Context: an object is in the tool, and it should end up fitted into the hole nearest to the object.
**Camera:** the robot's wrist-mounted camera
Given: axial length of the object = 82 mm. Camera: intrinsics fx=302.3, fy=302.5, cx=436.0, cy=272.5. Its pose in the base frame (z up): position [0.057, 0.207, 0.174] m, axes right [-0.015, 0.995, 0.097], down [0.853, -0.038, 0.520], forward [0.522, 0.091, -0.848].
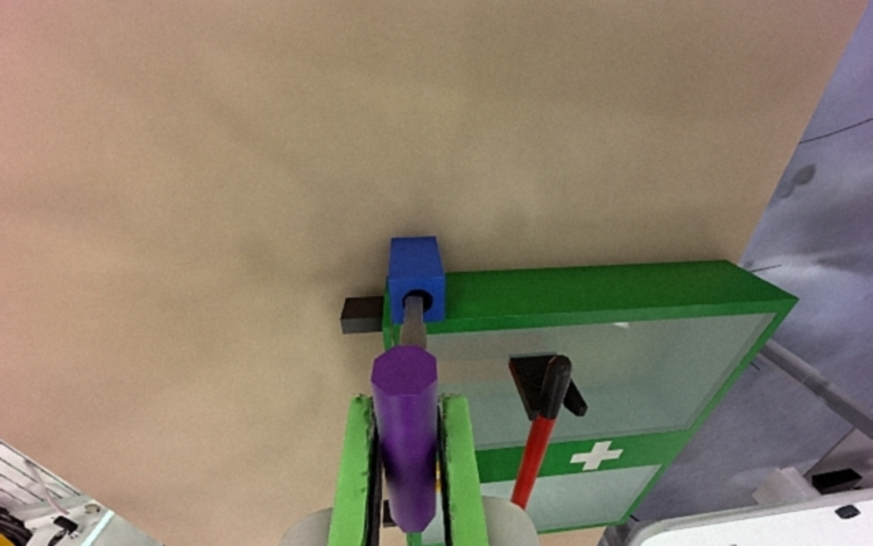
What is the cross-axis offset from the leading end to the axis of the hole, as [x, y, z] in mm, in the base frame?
[2.9, 1.7, 0.0]
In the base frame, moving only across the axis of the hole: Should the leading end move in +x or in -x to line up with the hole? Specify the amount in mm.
+x, 2.9 mm
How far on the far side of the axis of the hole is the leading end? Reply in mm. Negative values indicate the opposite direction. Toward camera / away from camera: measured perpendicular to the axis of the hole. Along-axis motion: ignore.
-3.0
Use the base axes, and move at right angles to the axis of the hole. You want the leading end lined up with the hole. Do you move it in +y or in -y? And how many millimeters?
+y, 1.7 mm
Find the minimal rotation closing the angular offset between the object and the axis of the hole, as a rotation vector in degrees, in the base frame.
[-3, 1, 0]
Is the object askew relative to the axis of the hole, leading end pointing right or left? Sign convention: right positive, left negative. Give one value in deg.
2.9
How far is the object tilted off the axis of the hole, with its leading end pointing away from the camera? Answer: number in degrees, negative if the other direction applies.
1.0
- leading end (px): (414, 300)
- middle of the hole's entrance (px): (417, 302)
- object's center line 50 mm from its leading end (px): (412, 382)
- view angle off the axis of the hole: 36.9 degrees
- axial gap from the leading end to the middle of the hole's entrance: 2.4 mm
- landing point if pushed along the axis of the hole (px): (414, 297)
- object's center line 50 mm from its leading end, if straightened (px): (419, 383)
